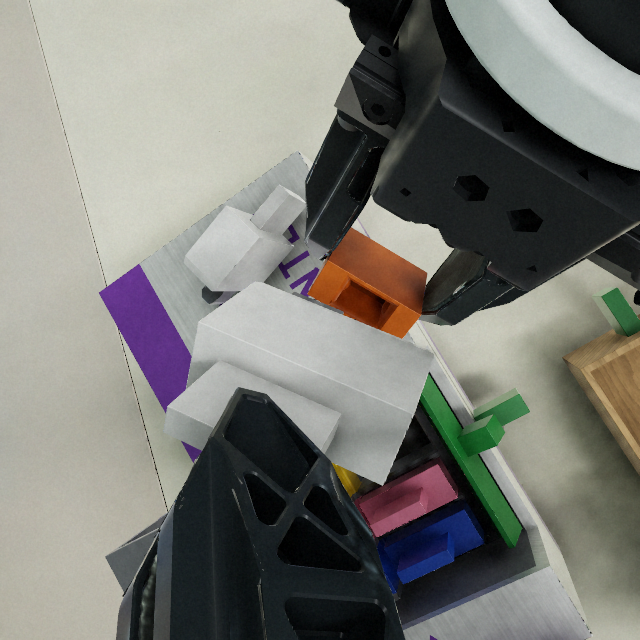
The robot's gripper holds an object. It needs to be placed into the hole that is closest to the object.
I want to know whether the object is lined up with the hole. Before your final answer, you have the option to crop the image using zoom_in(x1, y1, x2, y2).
zoom_in(140, 150, 480, 490)
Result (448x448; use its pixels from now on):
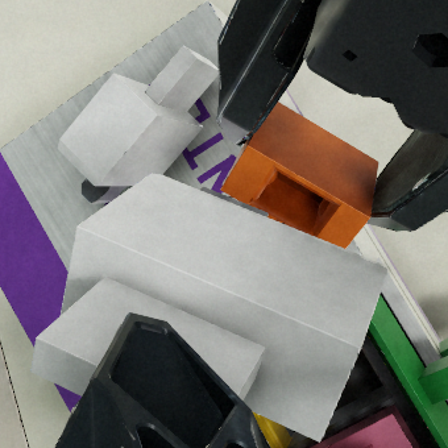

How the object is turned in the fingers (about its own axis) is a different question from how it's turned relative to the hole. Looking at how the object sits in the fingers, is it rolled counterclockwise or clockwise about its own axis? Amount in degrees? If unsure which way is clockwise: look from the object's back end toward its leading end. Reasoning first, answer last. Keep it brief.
Across its leading end, its midline runs from (206, 200) to (264, 223)
Square in the fingers, that would run from (209, 194) to (261, 229)
So it's rolled about 13° counterclockwise
Final answer: counterclockwise, 13 degrees

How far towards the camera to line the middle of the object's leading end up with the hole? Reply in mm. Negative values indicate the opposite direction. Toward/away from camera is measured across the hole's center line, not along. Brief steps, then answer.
Leading end at (235, 211), hole at (294, 203)
Gap along the axis ≈ 22.4 mm
Pushed straight in, it lands at (258, 159)
Its miss has a component of 28.7 px towards the camera
Scale that way ≈ 3.82 px/mm
Offset = 28.7 / 3.82 = 7.5 mm
Final answer: -7.5

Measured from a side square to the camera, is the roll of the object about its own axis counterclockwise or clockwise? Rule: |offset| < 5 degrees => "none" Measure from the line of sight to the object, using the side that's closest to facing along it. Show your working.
Across its leading end, its midline runs from (206, 200) to (264, 223)
Square to the camera, that would run from (211, 190) to (258, 233)
So it's rolled about 24° counterclockwise
Final answer: counterclockwise

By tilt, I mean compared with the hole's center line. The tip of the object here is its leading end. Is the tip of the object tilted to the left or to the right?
The tip is tilted to the right.

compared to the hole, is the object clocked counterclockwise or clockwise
counterclockwise

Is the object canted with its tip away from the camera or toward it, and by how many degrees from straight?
Tip away from the camera, 8°

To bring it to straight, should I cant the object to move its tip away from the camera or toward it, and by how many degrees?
Tip toward the camera, 8°

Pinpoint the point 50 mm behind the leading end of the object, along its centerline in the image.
(113, 341)
